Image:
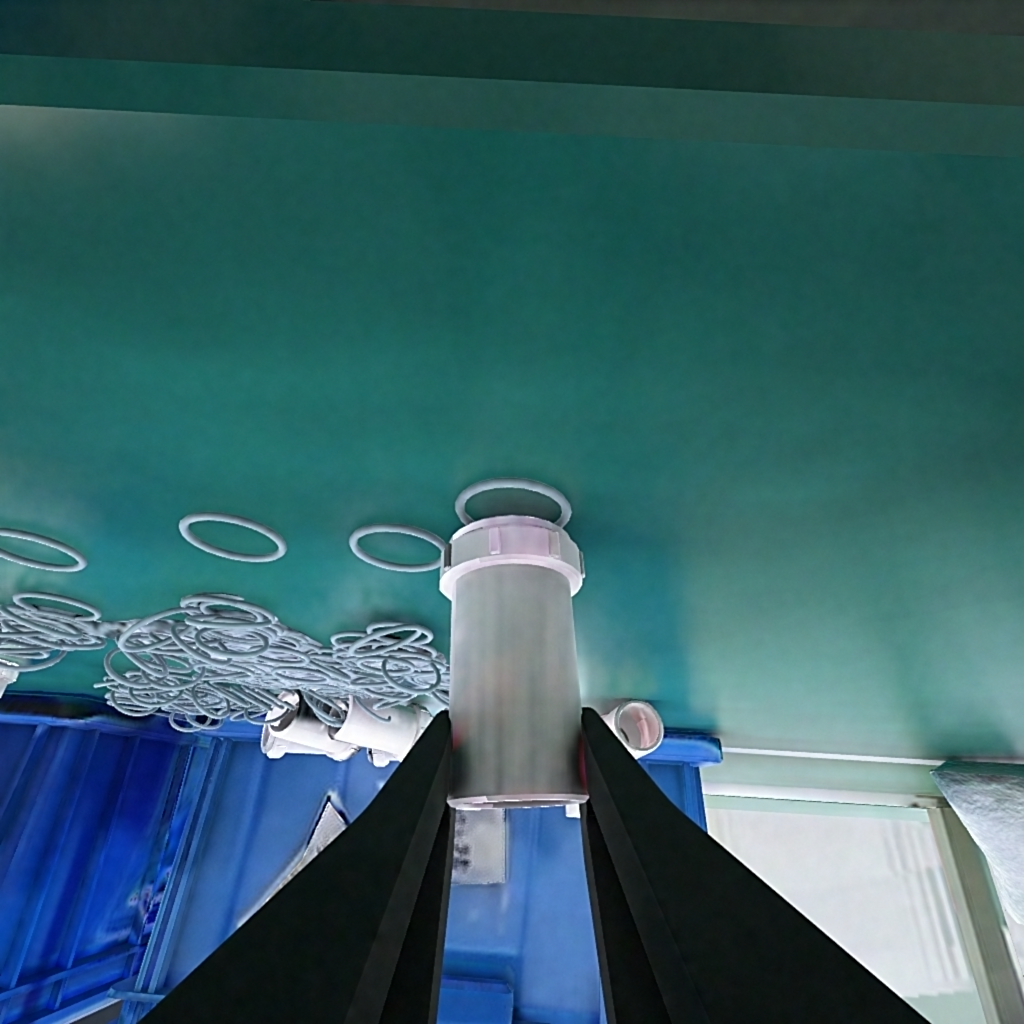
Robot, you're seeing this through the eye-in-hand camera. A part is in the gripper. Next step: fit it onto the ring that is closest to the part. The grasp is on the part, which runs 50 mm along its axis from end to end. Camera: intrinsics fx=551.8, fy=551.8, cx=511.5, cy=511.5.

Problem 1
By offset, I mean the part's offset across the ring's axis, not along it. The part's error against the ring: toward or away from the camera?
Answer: Away
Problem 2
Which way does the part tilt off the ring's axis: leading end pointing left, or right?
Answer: Left
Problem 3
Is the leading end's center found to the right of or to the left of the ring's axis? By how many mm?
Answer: 0.2 mm left
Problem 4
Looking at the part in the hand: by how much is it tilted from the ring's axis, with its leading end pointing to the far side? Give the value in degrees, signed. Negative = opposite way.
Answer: 1
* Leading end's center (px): (509, 544)
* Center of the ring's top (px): (512, 514)
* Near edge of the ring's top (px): (514, 483)
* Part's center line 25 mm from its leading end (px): (513, 657)
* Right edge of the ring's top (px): (571, 518)
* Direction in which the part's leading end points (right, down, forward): [-0.03, -0.86, 0.51]
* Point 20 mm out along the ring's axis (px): (507, 606)
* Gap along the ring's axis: 2.8 mm
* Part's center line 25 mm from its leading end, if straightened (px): (502, 658)
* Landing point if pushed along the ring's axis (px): (510, 533)
